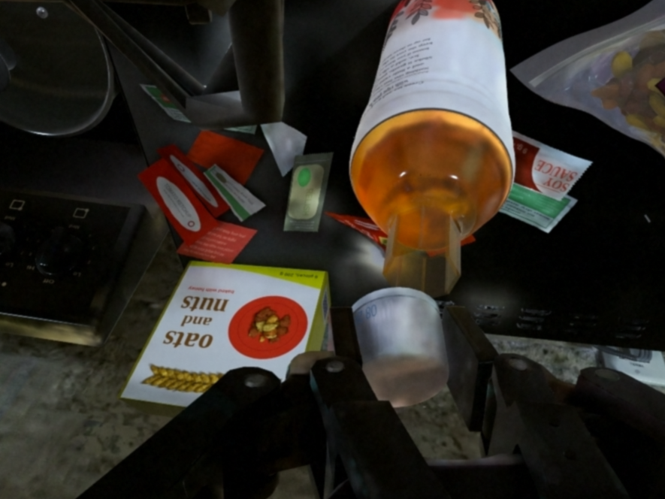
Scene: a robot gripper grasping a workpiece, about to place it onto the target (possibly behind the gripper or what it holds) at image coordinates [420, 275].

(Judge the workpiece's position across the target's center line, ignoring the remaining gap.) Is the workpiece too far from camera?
Yes

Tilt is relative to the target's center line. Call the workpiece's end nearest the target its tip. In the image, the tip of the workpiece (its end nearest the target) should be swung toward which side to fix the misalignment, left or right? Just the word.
right

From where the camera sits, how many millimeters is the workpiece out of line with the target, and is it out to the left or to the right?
8 mm, to the left

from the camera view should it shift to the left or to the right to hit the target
to the right

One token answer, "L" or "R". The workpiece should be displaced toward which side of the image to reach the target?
R
